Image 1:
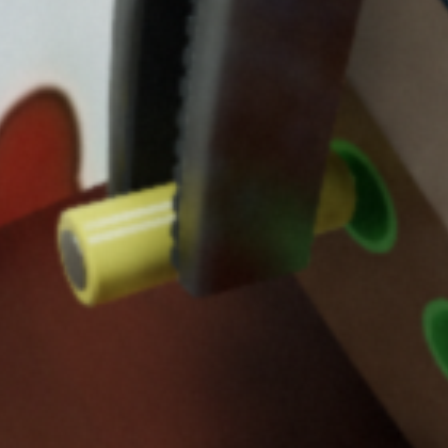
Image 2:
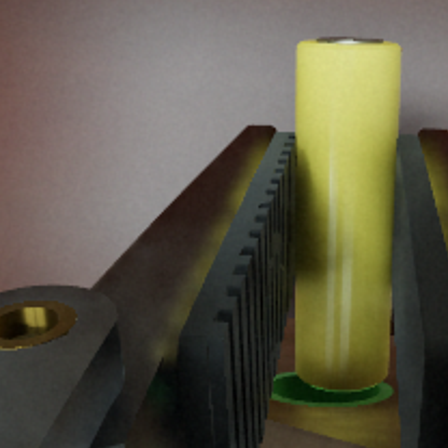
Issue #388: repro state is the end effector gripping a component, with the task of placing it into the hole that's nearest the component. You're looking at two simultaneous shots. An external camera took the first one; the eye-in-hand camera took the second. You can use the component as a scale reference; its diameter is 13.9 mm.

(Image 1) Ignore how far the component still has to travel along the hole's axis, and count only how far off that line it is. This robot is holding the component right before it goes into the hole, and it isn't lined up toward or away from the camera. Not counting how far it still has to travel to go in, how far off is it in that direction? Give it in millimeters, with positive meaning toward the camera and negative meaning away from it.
-1 mm
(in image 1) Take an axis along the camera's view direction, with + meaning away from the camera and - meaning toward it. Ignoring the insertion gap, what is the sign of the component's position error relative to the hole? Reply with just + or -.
+
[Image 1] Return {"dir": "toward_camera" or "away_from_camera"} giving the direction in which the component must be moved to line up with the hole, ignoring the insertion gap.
{"dir": "toward_camera"}
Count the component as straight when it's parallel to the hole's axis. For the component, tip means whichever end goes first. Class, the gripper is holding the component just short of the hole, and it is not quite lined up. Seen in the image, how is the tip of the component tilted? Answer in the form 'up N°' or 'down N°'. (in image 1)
down 9°
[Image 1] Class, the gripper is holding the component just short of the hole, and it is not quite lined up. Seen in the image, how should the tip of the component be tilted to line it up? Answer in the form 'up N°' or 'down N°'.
up 9°
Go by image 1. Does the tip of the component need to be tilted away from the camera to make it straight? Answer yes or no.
no
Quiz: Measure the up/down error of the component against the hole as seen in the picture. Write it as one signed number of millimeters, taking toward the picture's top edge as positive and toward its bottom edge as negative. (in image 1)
+3 mm
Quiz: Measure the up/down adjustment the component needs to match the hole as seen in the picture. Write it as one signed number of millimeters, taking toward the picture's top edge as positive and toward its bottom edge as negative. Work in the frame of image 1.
-3 mm
